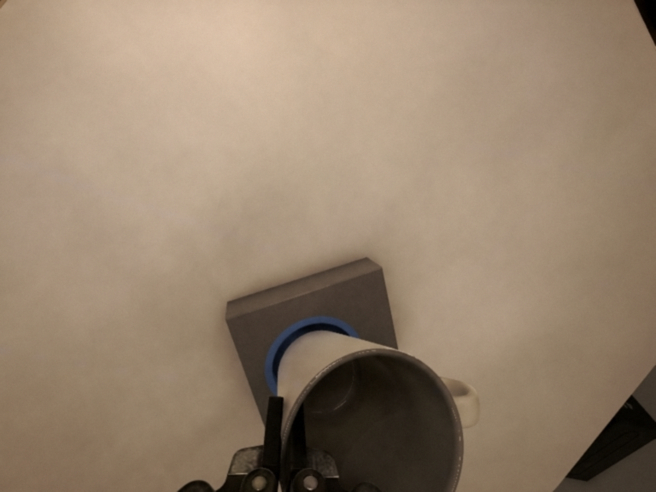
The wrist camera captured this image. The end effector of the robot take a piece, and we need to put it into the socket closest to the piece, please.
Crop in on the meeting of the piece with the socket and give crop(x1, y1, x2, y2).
crop(200, 232, 460, 492)
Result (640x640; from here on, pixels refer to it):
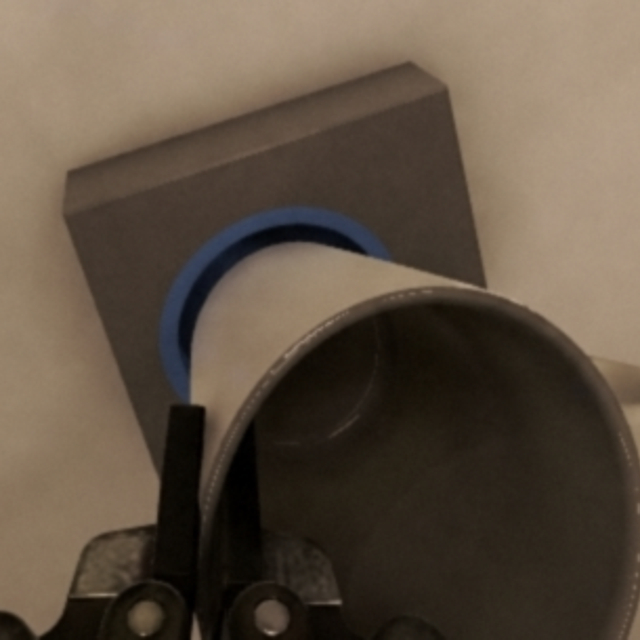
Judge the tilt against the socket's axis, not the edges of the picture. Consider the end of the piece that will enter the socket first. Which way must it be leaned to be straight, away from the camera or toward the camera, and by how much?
Toward the camera, 20°
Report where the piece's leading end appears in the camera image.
(295, 348)
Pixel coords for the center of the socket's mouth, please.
(285, 323)
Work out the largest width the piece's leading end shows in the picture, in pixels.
220
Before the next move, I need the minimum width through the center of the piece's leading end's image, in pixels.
200
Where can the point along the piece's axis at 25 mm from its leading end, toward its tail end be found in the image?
(311, 369)
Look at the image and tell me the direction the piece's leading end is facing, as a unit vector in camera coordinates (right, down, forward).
[-0.22, 0.14, 0.97]
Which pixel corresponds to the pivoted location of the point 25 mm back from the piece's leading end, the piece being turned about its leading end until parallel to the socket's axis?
(314, 397)
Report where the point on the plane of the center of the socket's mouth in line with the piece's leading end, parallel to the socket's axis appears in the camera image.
(285, 323)
